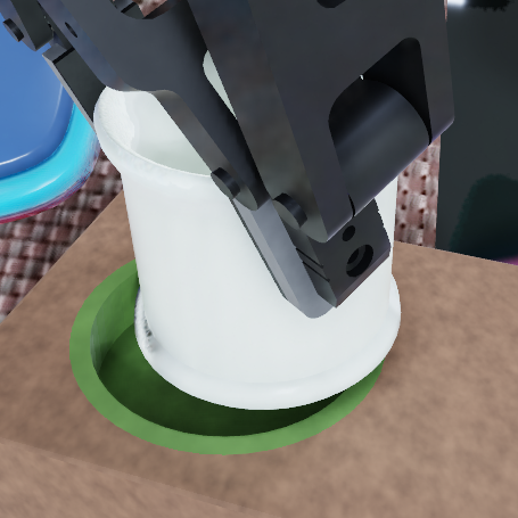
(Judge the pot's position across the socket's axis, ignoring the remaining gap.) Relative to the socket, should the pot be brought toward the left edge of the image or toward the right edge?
It should be brought toward the left edge.

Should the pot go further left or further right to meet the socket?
left

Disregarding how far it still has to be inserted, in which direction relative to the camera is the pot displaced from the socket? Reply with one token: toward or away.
away

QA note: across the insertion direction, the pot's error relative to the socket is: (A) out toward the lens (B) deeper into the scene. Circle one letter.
B

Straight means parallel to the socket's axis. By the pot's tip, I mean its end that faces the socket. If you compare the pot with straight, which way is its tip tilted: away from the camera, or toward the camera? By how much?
Away from the camera, 2 degrees

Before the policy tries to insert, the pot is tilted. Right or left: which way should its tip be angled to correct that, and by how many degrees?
Left, 3 degrees
